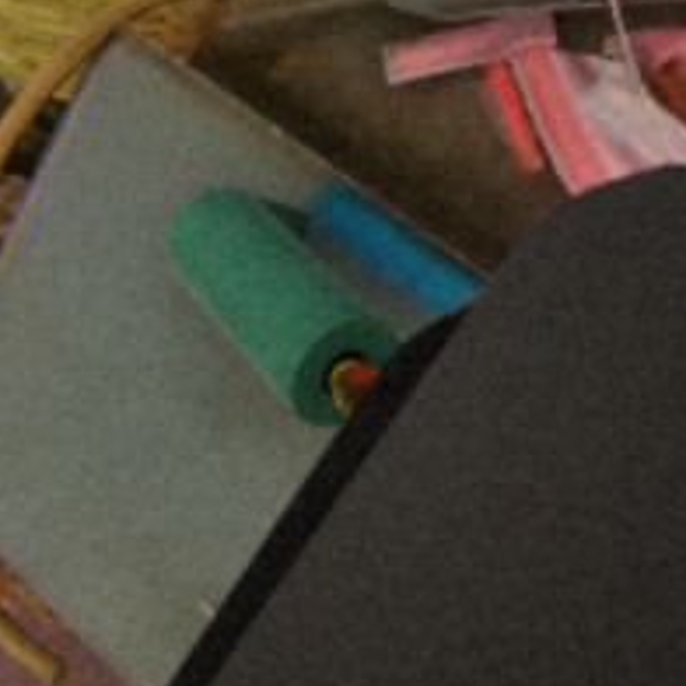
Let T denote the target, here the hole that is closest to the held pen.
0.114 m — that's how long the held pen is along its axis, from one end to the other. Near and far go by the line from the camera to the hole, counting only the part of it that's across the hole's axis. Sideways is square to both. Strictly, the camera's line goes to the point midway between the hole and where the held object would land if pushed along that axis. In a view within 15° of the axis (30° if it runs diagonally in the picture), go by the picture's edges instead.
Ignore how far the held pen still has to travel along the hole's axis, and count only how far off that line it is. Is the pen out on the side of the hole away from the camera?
No
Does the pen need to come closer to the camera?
No.
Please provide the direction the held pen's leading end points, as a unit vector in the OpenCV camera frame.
[-0.61, -0.51, 0.60]
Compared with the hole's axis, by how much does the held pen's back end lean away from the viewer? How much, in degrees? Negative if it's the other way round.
1
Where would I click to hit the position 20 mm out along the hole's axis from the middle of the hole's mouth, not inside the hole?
(411,439)
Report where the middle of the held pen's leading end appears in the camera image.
(344,374)
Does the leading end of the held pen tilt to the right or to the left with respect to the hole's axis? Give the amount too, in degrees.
1° right
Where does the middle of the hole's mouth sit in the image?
(346,373)
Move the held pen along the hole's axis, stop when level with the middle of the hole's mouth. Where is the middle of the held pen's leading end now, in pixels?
(332,361)
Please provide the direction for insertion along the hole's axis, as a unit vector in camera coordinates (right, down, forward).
[-0.61, -0.50, 0.61]
